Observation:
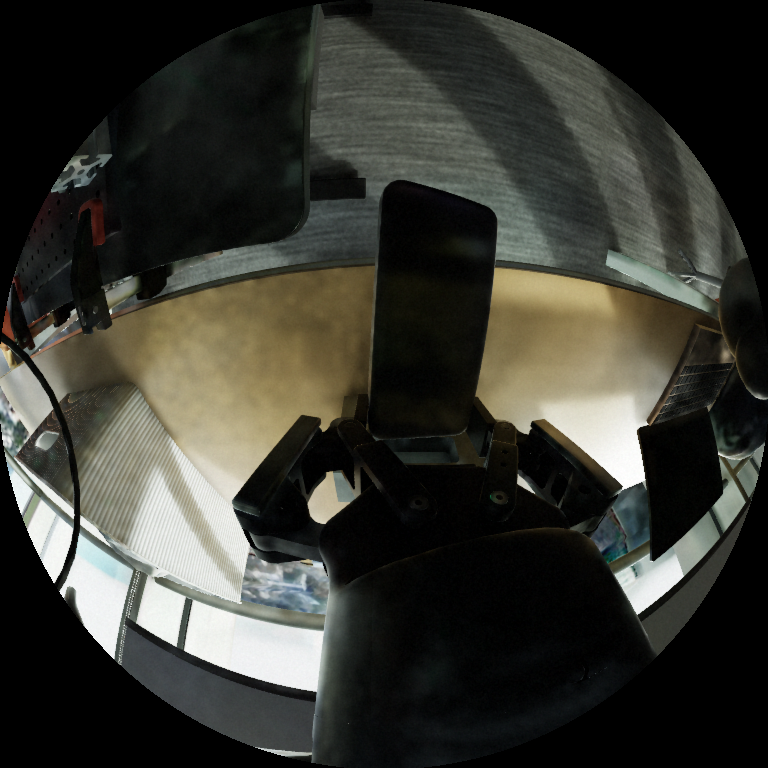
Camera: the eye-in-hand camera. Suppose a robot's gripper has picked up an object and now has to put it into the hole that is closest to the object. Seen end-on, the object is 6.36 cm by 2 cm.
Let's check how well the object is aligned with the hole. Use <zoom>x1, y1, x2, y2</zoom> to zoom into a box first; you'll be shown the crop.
<zoom>240, 210, 630, 600</zoom>
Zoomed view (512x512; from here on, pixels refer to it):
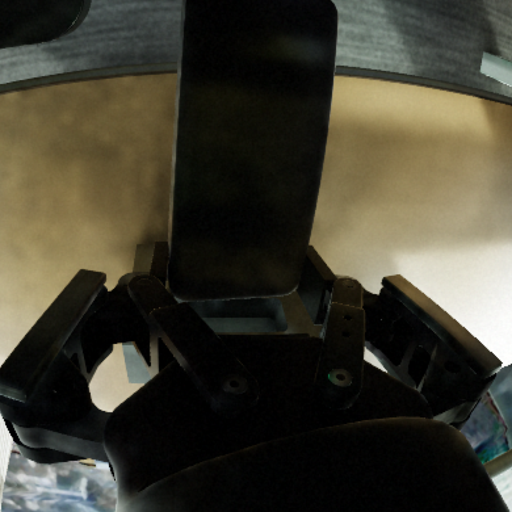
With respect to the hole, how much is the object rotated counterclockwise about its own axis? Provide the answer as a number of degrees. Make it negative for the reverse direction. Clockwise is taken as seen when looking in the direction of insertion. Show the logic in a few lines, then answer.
Across its leading end, its midline runs from (176, 291) to (282, 286)
Matched to the hole, that would run from (176, 288) to (284, 289)
So it's rolled about 5° counterclockwise
Answer: 5
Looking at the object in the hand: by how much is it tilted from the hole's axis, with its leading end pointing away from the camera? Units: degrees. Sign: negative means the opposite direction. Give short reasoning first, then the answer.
If it were straight, the object would be seen about 44° from end-on
It's seen about 54° from end-on
Its tail end leans 54 - 44 = 10° away from the camera, so its leading end points toward the camera
Answer: -10
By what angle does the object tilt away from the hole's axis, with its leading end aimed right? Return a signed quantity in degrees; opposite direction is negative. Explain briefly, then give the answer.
Leading end at (231, 289)
50 mm back along its center line: (243, 193)
If it were straight, that would be at (247, 204)
The difference has a component of 5.6 px left
At about 2.41 px/mm, that's 5.6 / 2.41 = 2.3 mm
Its tail end leans asin(2.3 / 50) = 3° that way, so its leading end points right
Answer: 3
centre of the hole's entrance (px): (224, 314)
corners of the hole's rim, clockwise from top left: (162, 296), (280, 298), (289, 331), (160, 331)
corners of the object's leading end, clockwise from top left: (174, 280), (277, 276), (289, 298), (177, 303)
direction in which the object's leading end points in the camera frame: [-0.05, 0.89, 0.44]
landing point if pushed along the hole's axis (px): (226, 315)
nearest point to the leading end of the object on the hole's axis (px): (229, 288)
